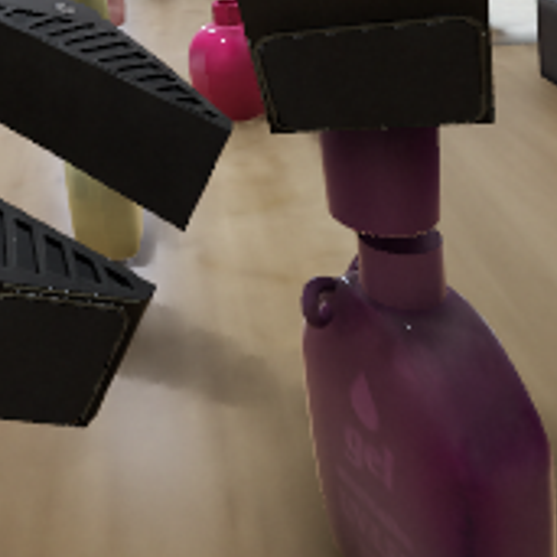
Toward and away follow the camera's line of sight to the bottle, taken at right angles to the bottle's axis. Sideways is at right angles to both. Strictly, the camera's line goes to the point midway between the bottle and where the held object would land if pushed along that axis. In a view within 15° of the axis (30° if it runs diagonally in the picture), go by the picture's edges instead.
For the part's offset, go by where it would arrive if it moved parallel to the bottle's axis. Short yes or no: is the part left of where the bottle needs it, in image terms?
Yes
